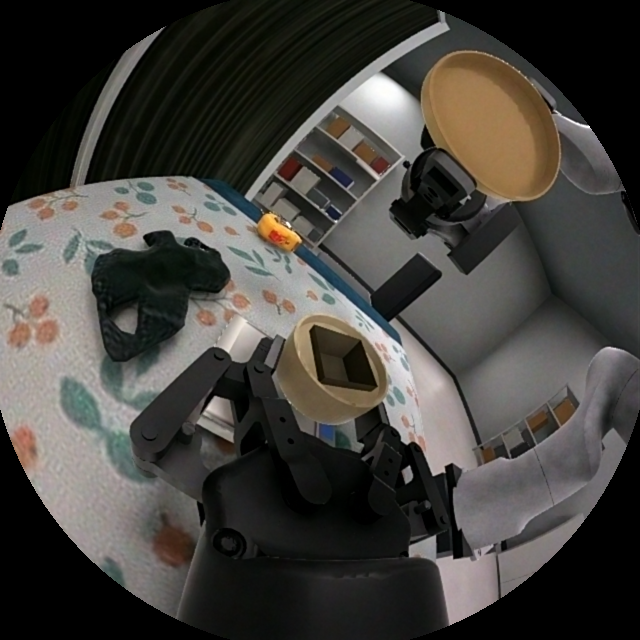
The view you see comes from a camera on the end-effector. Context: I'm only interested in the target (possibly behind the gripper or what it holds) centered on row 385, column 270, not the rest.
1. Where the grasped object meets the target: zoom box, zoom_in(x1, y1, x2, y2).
zoom_in(120, 230, 440, 550)
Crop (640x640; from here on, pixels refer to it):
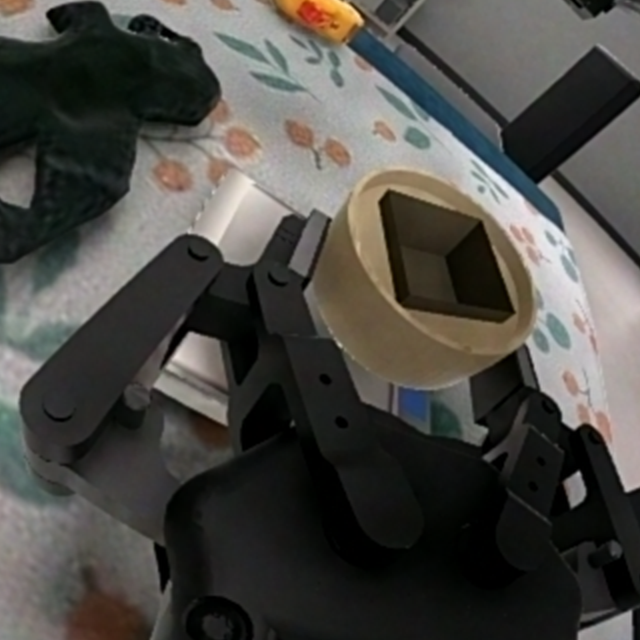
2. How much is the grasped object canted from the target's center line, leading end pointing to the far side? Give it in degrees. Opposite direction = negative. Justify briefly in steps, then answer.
If it were straight, the grasped object would be seen about 54° from end-on
It's seen about 47° from end-on
Its back end leans 54 - 47 = 7° to the near side, so its leading end points to the far side
So: 7
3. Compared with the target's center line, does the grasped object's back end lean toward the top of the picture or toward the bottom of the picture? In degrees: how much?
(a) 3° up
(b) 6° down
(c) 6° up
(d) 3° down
c
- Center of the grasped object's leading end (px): [401, 300]
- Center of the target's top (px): [300, 310]
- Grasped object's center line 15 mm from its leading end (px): [426, 275]
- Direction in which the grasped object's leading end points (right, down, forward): [-0.52, 0.67, 0.52]
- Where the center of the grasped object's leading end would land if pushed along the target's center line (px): [333, 348]
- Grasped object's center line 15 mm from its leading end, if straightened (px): [432, 277]
